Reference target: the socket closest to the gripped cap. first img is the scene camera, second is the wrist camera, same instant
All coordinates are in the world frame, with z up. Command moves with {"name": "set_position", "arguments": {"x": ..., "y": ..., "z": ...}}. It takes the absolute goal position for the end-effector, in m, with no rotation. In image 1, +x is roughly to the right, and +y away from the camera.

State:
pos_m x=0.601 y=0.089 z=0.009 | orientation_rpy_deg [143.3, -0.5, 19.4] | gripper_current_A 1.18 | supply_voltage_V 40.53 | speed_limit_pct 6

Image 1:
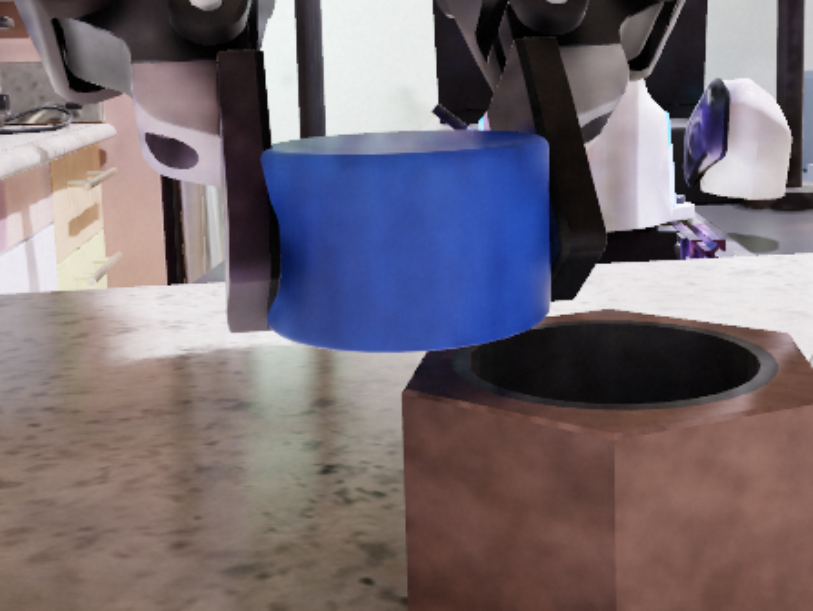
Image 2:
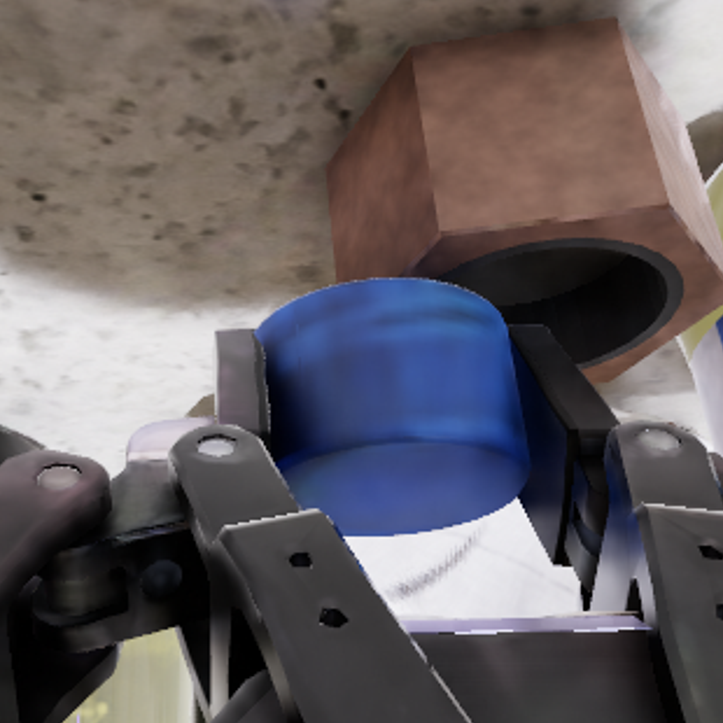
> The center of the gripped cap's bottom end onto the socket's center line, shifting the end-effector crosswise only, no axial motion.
{"name": "set_position", "arguments": {"x": 0.631, "y": 0.094, "z": 0.009}}
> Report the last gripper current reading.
1.18 A
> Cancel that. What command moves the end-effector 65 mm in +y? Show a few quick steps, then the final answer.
Now at x=0.601 y=0.089 z=0.009
Move by x=0.000 y=0.065 z=0.000
x: 0.601 + 0.000 = 0.601
y: 0.089 + 0.065 = 0.154
z: 0.009 + 0.000 = 0.009
Answer: {"name": "set_position", "arguments": {"x": 0.601, "y": 0.154, "z": 0.009}}
